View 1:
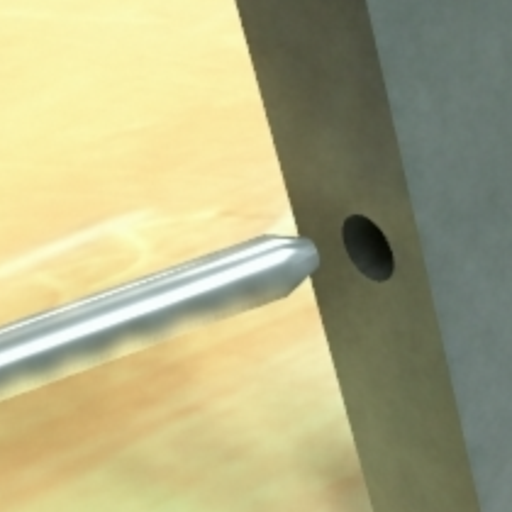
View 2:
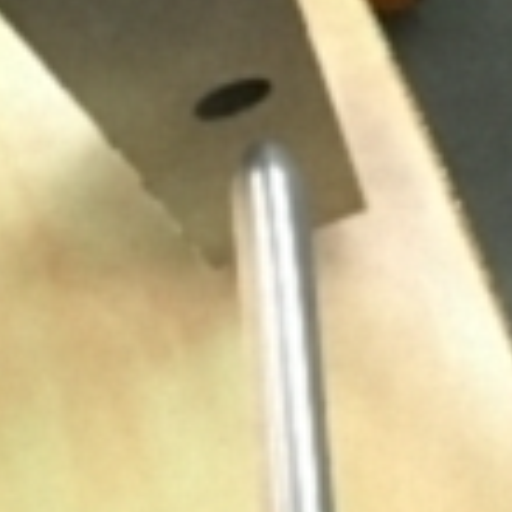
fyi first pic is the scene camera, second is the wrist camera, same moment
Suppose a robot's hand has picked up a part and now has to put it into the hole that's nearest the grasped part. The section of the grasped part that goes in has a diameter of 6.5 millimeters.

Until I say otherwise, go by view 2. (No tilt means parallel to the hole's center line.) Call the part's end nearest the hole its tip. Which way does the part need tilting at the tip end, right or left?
Left
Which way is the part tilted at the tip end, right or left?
Right
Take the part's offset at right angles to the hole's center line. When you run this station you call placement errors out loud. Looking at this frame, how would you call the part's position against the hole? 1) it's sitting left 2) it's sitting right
2
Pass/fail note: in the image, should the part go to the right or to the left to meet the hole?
To the left
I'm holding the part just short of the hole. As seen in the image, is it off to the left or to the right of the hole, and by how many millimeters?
To the right, 0.6 mm
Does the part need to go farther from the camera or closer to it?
Farther from the camera, by 3.0 mm.
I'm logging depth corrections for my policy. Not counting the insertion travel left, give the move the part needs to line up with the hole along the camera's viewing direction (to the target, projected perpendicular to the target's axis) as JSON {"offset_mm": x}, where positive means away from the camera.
{"offset_mm": 3.0}
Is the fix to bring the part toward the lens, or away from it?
Away from the lens, 3.0 mm.
